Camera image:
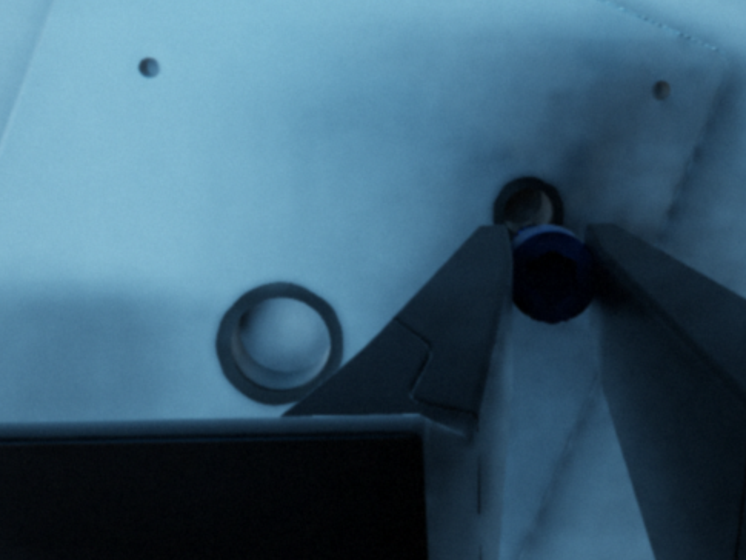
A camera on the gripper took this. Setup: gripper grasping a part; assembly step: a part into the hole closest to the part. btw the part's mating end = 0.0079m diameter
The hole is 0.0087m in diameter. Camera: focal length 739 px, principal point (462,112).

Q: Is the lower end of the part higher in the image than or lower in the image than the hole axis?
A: lower

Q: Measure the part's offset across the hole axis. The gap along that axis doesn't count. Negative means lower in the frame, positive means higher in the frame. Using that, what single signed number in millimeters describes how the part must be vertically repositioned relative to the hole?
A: +4.6 mm

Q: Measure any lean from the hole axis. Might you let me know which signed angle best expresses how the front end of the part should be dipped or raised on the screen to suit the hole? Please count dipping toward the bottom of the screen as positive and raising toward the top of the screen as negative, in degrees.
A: -8°

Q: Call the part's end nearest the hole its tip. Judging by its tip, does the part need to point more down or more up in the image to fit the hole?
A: up

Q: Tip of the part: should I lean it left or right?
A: Left.

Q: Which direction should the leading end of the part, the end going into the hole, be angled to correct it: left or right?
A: left

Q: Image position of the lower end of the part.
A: (534,246)

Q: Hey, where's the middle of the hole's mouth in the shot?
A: (528,212)

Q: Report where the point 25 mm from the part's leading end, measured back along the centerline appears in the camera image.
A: (550,273)

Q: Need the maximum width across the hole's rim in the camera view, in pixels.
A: 50 px

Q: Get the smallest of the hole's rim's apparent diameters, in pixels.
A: 48 px

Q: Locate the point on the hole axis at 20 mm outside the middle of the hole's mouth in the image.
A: (553,244)

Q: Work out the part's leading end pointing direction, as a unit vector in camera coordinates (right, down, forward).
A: [0.01, 0.04, 1.00]

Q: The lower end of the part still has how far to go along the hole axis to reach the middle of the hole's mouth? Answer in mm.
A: 5.3 mm

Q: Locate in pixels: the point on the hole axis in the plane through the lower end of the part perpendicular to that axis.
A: (534,220)

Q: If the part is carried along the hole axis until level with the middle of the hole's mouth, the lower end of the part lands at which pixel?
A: (528,238)
